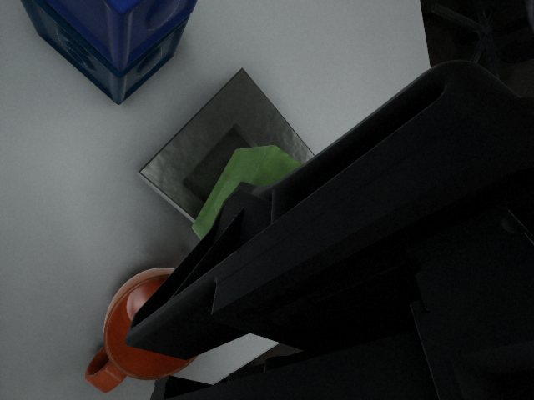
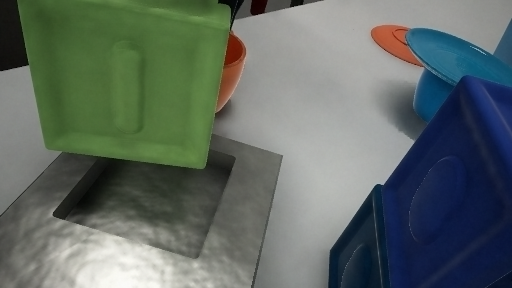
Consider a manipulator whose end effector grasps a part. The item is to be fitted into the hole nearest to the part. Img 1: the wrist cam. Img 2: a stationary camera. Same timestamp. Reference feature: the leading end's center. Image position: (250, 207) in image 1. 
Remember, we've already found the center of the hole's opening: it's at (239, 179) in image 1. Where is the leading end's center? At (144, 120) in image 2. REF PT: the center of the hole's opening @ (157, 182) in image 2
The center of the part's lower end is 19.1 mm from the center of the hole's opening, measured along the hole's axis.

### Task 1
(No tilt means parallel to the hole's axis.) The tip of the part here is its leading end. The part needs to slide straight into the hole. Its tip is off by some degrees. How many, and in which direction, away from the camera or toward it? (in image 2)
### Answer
7 degrees, toward the camera.

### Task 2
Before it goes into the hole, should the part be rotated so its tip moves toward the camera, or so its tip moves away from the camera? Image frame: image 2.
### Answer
It should be rotated so its tip moves away from the camera.

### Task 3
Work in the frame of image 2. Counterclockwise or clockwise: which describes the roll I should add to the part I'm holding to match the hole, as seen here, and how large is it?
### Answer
Clockwise, 13°.

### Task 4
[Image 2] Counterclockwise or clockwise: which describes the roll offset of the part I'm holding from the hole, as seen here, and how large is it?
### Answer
Counterclockwise, 13°.

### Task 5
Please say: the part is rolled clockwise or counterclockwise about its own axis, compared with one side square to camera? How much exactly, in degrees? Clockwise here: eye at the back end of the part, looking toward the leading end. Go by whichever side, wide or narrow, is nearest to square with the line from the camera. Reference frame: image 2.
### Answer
11° clockwise

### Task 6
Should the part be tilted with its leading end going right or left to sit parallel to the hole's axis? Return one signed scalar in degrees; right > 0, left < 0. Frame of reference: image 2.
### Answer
2

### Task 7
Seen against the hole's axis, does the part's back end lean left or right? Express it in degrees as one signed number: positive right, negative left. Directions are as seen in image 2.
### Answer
2

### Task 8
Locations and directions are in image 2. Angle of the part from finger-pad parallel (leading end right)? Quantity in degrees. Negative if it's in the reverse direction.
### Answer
0

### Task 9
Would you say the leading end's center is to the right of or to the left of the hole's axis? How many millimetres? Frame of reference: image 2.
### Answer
5 mm left

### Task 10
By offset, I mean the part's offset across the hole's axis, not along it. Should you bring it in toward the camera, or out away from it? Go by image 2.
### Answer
In toward the camera

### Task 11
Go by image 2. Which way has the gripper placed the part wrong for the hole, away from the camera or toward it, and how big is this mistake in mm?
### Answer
Away from the camera, 17 mm.

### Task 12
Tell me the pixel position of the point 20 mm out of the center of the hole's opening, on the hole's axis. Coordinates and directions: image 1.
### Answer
(251, 178)

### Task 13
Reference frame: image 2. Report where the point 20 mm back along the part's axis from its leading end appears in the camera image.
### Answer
(145, 76)

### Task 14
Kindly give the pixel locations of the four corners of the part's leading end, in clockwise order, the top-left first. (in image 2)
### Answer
(98, 79), (213, 99), (204, 172), (43, 151)

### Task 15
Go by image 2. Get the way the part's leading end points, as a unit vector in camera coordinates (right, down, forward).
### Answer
[-0.21, 0.79, 0.57]

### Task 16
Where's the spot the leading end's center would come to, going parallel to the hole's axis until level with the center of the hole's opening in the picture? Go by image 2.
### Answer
(145, 152)

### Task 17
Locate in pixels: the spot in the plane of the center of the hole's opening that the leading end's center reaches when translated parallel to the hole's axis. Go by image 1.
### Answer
(238, 206)

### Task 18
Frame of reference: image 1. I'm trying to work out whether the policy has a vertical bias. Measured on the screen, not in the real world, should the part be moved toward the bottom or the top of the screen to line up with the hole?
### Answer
Top

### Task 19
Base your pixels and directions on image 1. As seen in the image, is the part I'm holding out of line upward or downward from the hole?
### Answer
downward
